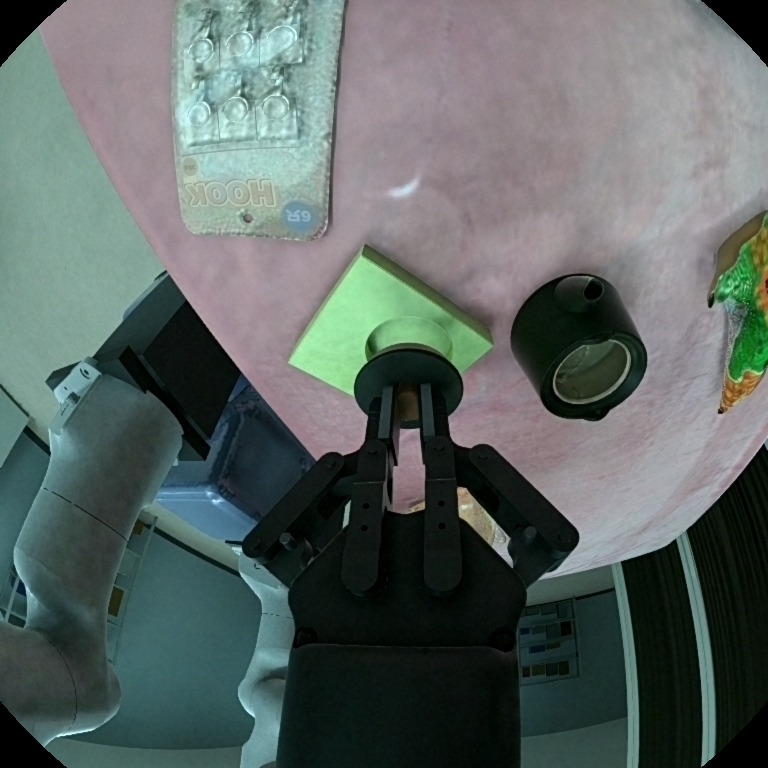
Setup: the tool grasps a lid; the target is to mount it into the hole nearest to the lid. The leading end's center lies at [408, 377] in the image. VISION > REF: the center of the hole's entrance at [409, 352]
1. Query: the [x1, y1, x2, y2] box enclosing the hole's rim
[365, 316, 453, 384]
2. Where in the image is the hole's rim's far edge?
[408, 384]
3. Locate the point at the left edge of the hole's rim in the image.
[365, 352]
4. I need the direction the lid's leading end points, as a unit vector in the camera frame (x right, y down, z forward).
[0.04, -0.68, 0.73]
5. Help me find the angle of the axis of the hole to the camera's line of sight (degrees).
40°
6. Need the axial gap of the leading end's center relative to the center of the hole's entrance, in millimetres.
42.0 mm
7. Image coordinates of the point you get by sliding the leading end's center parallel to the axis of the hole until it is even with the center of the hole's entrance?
[409, 334]
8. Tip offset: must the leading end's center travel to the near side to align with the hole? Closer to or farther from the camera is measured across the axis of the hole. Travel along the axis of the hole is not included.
no
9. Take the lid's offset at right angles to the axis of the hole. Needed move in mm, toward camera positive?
-16.4 mm
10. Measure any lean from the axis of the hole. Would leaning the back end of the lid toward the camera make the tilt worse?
Yes
